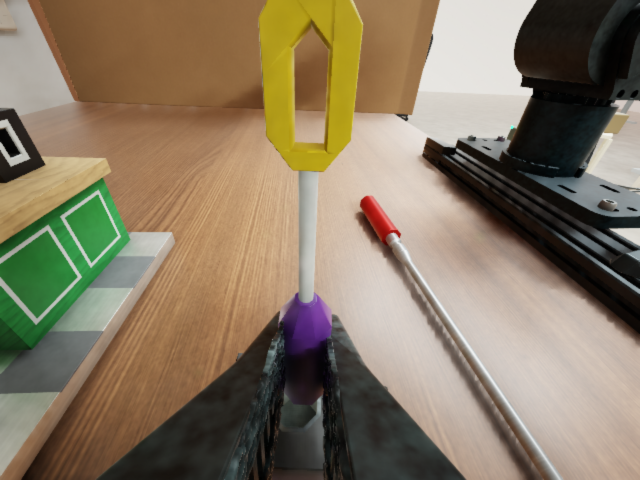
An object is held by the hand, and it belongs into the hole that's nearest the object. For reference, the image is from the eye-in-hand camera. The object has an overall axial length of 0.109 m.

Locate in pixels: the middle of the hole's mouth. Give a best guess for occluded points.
[295, 402]
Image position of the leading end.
[304, 385]
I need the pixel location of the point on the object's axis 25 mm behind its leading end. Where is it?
[305, 344]
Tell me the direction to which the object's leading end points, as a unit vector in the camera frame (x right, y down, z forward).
[-0.04, 0.83, 0.56]
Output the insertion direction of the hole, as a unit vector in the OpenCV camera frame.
[-0.05, 0.81, 0.58]
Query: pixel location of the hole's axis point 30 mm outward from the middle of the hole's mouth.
[295, 359]
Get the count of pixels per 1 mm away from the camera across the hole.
2.8
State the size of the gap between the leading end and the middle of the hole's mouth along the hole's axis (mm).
9.3
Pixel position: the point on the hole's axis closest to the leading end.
[295, 390]
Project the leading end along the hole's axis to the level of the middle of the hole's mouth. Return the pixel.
[303, 397]
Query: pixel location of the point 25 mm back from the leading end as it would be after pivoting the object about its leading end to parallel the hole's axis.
[305, 345]
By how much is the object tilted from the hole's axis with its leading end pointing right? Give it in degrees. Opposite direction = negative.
0
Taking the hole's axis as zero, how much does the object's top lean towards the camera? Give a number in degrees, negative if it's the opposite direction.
-1
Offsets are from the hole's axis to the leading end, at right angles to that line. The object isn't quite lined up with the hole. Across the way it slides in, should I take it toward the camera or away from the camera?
toward
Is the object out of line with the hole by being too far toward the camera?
No
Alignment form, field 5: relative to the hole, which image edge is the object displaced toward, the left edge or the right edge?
Right edge
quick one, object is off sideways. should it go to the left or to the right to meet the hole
to the left
